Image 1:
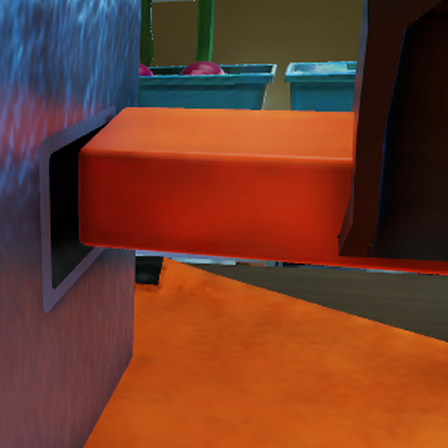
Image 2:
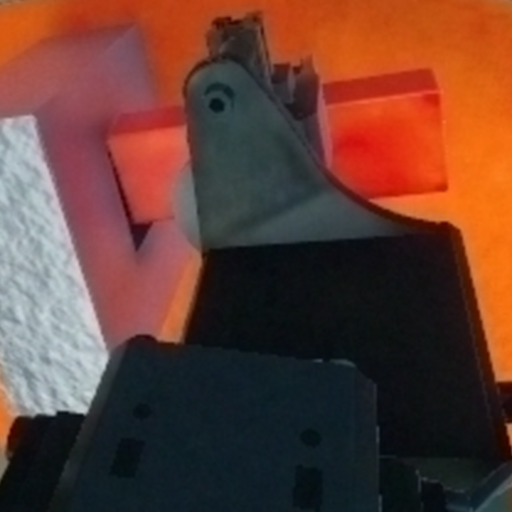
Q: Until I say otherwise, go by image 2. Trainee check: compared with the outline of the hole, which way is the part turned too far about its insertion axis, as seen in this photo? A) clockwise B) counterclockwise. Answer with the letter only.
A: B
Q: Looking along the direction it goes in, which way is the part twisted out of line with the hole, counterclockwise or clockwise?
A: It's twisted 5° counterclockwise out of line.
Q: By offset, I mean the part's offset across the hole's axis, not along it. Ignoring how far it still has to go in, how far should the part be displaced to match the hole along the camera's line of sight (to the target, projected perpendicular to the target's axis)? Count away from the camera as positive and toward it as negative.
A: +5.7 mm
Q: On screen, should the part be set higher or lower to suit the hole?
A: lower
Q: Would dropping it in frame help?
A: Yes
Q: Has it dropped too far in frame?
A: No
